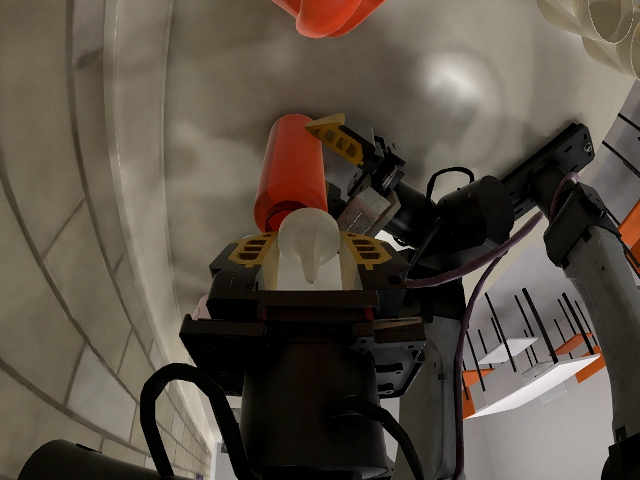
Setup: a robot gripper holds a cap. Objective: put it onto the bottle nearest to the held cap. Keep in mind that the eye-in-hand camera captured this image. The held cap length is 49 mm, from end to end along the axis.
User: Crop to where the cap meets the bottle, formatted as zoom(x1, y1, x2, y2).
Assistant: zoom(240, 170, 410, 340)
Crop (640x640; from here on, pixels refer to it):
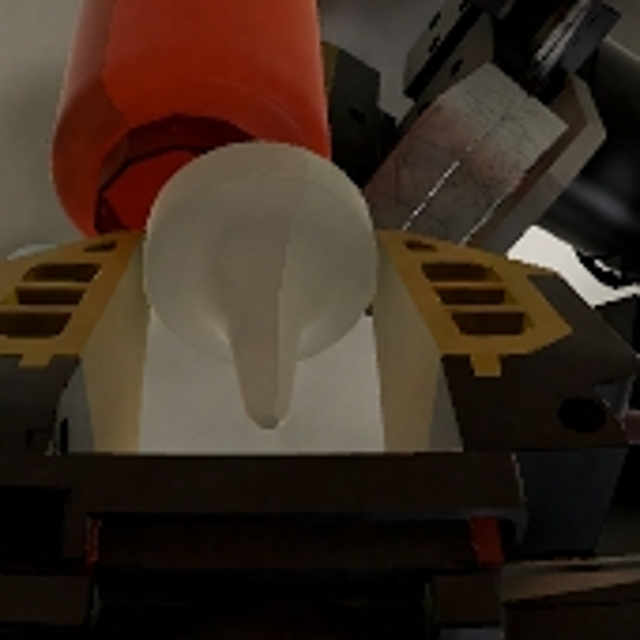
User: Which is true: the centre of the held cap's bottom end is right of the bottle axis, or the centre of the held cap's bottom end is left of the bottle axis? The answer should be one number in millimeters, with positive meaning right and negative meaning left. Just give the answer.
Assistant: +12.9
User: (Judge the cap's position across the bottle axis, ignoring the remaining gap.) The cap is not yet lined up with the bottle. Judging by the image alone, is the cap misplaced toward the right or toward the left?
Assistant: Toward the right
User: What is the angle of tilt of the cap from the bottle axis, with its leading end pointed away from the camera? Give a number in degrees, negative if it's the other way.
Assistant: +10.8
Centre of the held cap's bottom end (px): (259, 239)
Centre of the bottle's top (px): (187, 219)
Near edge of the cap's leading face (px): (263, 138)
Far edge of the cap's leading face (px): (255, 330)
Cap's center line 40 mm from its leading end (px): (266, 381)
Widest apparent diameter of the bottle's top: 188 px
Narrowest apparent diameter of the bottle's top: 140 px
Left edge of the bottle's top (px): (93, 218)
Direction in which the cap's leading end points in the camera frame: [-0.06, -0.55, 0.84]
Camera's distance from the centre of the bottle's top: 20.9 cm
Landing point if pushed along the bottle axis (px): (258, 219)
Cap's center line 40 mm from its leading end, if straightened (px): (261, 416)
